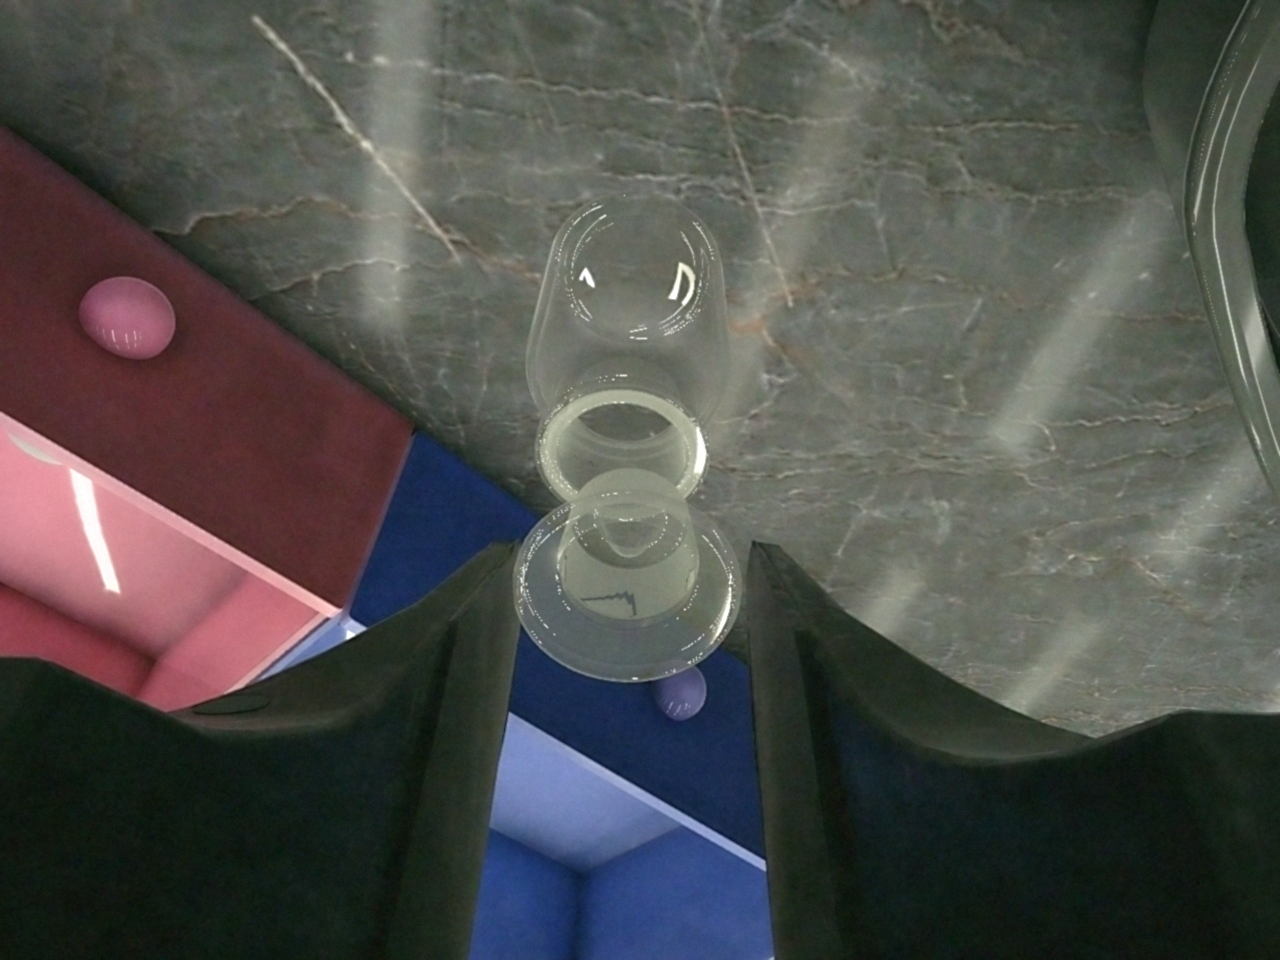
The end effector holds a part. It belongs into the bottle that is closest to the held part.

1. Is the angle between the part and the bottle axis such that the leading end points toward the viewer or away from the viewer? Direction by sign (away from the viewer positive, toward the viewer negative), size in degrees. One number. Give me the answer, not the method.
10

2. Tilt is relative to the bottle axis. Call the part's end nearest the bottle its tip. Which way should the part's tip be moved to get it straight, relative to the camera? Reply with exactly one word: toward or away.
toward

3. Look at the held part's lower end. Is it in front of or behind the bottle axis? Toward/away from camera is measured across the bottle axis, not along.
behind

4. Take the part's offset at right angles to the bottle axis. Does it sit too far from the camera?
Yes.

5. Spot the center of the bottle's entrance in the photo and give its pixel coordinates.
[622, 458]

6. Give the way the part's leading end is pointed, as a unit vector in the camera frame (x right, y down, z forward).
[0.01, -0.49, 0.87]

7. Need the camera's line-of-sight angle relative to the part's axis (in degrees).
32 deg

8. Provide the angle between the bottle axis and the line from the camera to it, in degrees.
38 deg

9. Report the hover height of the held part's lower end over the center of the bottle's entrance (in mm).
11 mm

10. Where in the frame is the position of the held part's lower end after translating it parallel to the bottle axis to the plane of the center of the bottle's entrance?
[631, 482]

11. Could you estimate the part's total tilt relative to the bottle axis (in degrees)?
10 deg
